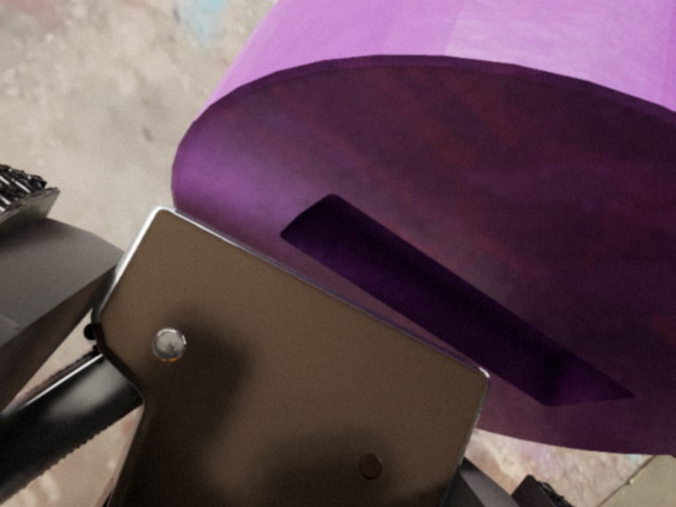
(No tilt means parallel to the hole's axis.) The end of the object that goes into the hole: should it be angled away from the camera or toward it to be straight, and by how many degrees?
Away from the camera, 9°

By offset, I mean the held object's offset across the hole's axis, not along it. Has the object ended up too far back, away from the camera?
No

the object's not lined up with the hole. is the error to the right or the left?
to the left

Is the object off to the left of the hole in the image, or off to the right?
It's off to the left.

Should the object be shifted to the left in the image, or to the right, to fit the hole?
It should be shifted to the right.
